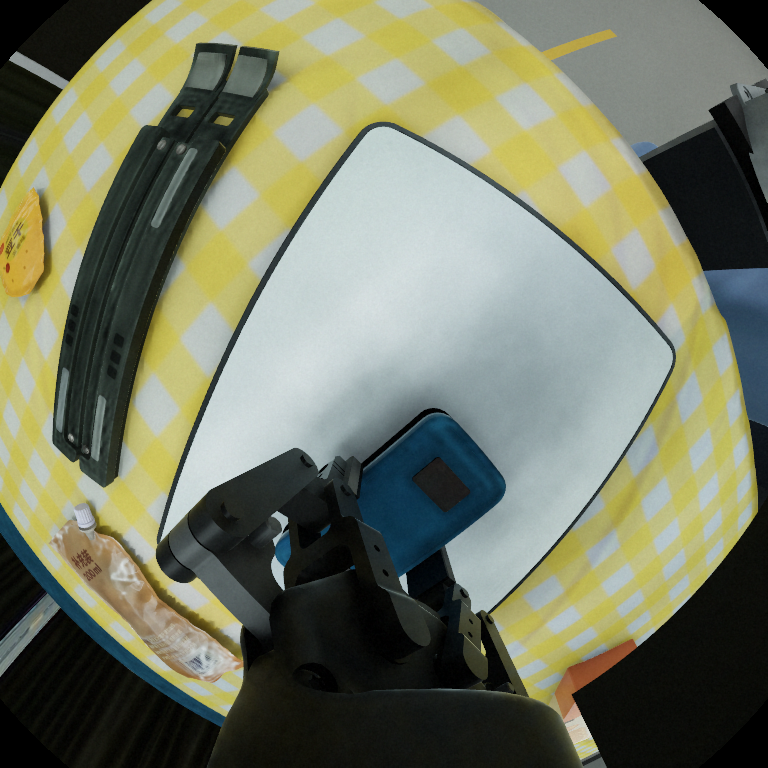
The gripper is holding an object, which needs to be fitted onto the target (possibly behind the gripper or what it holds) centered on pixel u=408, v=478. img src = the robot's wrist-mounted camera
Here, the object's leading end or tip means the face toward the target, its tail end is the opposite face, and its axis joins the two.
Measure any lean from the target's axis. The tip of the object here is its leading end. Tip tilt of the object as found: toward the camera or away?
As found, the tip is tilted 4° away from the camera.
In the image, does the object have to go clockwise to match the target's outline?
No.
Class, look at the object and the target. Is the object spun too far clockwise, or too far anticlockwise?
clockwise
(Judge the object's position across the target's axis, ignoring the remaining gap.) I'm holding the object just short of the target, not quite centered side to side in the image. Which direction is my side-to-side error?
Leftward.
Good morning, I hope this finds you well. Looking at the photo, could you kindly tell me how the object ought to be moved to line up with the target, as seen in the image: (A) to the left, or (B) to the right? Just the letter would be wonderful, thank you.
B
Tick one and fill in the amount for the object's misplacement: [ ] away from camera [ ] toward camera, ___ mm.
Away from camera, 14 mm
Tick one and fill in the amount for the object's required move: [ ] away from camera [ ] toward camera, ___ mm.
Toward camera, 14 mm
